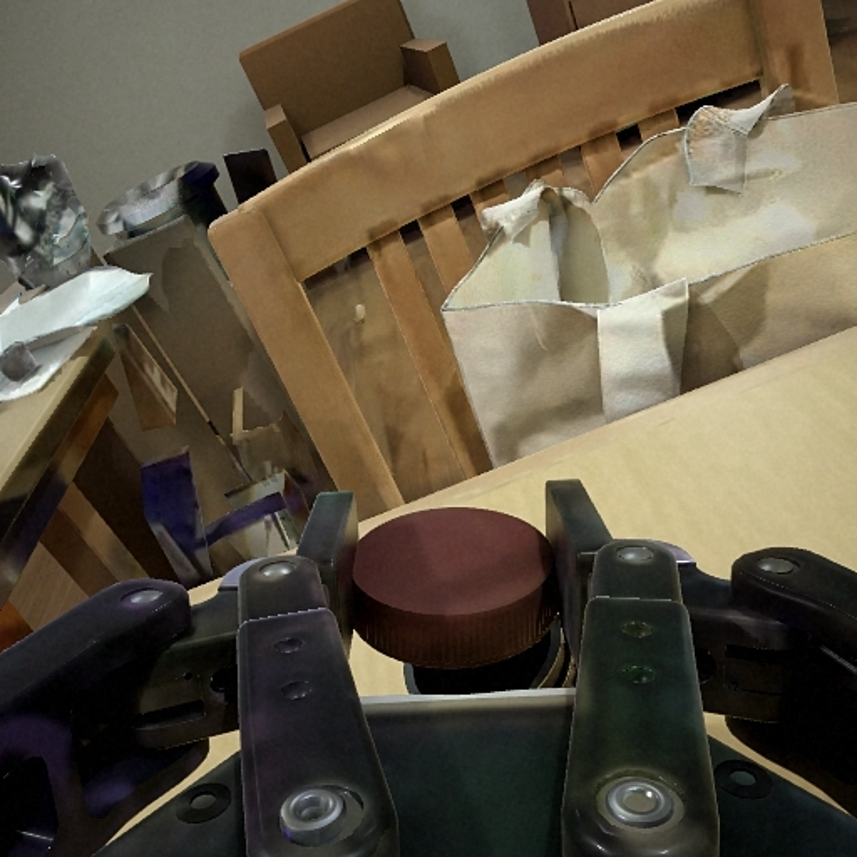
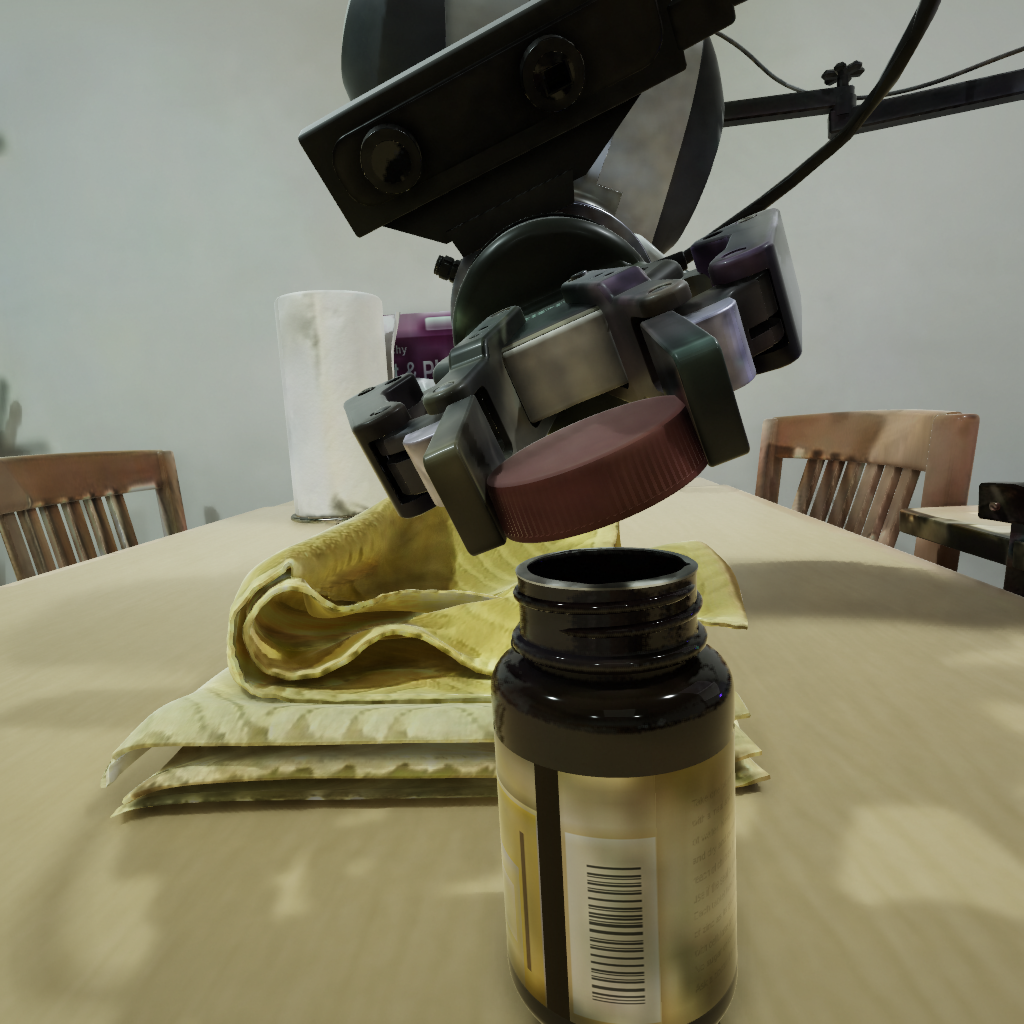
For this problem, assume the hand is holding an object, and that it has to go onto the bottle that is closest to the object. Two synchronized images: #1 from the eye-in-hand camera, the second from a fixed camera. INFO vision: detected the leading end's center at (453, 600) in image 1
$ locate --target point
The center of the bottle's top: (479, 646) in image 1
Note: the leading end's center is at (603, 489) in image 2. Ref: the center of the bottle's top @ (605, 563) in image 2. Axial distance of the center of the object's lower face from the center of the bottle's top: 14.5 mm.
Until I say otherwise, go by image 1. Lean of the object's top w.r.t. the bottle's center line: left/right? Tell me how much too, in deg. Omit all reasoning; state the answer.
21° right
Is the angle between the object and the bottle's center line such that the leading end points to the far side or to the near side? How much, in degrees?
5° to the near side
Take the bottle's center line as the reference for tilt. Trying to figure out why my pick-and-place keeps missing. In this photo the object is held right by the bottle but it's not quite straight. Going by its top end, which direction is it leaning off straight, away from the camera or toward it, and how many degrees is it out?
Away from the camera, 5°
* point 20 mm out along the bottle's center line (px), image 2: (601, 460)
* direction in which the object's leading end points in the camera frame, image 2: [0.40, 0.88, 0.25]
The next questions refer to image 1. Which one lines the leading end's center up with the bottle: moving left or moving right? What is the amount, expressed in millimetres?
0.3 mm right
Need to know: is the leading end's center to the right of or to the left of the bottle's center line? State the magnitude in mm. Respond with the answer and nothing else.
0.3 mm left
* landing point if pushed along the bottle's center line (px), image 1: (478, 647)
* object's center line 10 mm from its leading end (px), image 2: (584, 442)
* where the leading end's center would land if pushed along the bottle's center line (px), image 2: (606, 563)
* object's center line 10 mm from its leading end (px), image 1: (451, 557)
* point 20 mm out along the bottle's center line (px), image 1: (444, 580)
